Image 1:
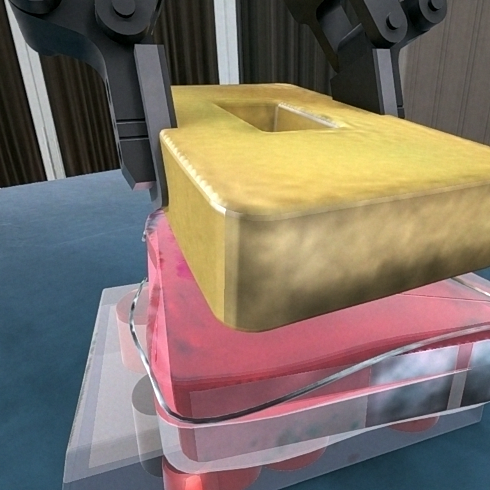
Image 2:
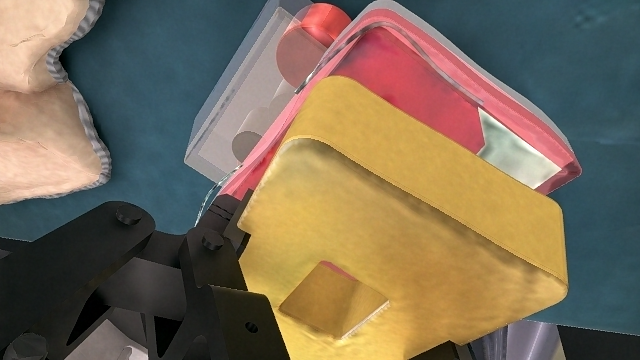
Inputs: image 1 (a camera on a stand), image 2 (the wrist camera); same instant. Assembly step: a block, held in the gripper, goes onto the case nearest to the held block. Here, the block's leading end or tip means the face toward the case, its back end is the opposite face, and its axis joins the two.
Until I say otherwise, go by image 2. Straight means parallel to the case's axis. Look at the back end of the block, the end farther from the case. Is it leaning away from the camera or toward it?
Away
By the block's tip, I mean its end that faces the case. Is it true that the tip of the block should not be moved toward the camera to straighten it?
Yes
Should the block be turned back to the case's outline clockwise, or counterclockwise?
clockwise
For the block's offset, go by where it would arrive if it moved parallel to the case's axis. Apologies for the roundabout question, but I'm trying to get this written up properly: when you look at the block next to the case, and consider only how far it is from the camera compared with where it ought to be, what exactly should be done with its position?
Move it farther from the camera
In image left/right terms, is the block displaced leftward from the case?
No
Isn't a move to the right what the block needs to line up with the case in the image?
No
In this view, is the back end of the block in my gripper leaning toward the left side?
Yes
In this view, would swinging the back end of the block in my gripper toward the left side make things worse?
Yes
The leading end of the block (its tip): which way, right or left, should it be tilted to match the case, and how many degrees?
Left, 5°
